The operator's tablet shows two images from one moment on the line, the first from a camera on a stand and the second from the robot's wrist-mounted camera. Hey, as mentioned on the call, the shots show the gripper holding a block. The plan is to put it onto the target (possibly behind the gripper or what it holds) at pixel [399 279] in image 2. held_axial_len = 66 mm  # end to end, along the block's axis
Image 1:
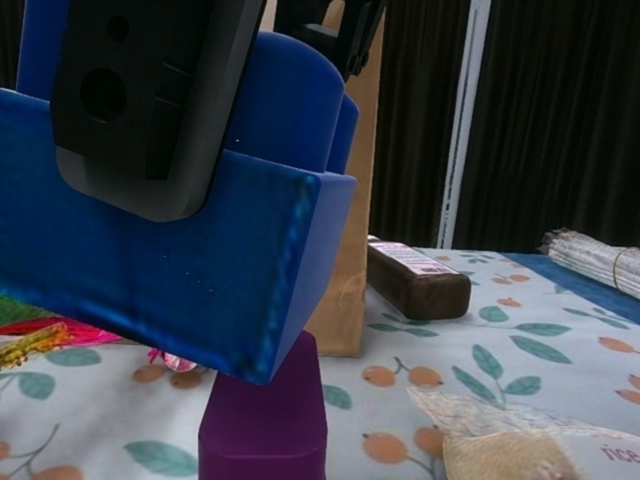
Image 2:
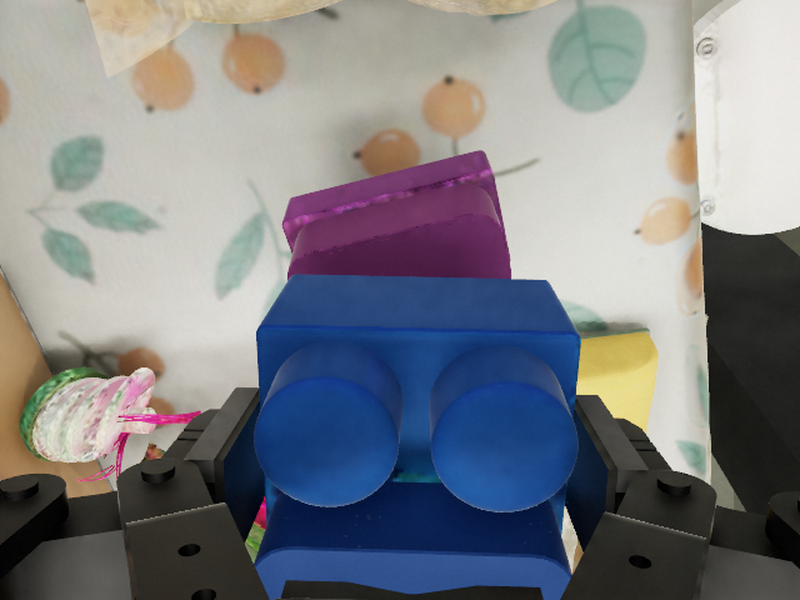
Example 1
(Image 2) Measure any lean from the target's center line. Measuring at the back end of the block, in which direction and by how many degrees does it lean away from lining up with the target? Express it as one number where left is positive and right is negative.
+3°
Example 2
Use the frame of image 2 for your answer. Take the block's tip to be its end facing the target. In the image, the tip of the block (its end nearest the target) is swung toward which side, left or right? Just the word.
right
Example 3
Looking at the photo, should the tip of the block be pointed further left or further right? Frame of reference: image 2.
It should be pointed further left.
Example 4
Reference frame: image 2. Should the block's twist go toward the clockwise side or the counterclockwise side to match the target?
counterclockwise
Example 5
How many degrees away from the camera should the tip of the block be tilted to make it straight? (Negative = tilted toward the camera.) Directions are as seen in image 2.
-11°
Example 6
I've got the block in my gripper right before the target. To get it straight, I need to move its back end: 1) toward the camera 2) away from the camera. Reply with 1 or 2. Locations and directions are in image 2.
2
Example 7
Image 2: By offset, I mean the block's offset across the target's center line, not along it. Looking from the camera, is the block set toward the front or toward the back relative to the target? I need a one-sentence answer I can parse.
It is set toward the back.
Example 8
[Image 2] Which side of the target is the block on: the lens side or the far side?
the far side
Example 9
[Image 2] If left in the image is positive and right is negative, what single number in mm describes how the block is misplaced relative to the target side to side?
-3 mm
